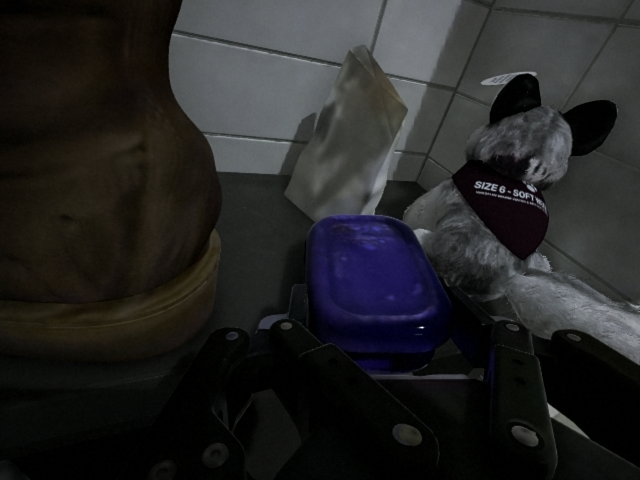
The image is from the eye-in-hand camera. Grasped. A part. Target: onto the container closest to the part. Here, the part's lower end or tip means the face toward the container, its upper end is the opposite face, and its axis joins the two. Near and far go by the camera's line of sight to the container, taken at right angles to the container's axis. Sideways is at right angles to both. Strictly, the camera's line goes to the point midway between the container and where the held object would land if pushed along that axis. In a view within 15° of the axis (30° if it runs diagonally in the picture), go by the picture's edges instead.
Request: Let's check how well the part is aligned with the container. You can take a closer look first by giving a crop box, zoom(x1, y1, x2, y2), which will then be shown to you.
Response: zoom(200, 170, 510, 480)
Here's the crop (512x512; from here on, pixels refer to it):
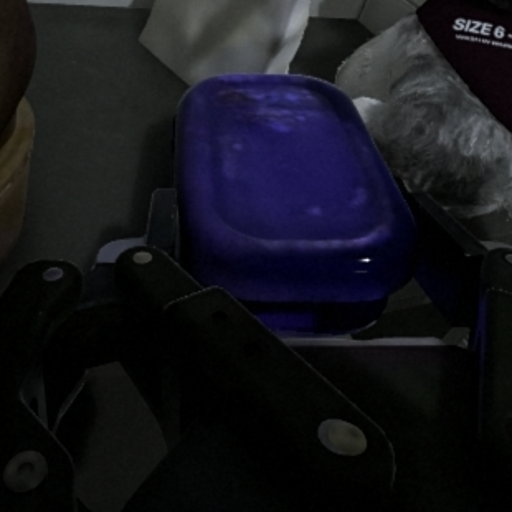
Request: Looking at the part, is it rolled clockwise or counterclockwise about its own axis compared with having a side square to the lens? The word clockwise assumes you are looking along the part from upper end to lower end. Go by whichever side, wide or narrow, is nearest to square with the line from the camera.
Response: counterclockwise
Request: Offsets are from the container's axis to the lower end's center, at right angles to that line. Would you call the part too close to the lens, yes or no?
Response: Yes
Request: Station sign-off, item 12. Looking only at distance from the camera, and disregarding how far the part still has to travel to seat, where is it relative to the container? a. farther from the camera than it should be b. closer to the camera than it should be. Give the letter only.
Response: b
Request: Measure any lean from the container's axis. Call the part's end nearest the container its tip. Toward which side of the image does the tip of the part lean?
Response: Right
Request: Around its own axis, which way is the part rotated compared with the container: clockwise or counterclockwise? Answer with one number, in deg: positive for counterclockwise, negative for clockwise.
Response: -1.4
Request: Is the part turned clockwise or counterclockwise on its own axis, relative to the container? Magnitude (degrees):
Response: clockwise, 1.4°
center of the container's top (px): [268, 190]
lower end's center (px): [277, 168]
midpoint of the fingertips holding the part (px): [283, 206]
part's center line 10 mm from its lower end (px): [280, 145]
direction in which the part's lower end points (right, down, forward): [-0.02, 0.84, 0.54]
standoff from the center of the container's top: 14.8 mm
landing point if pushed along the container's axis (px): [265, 198]
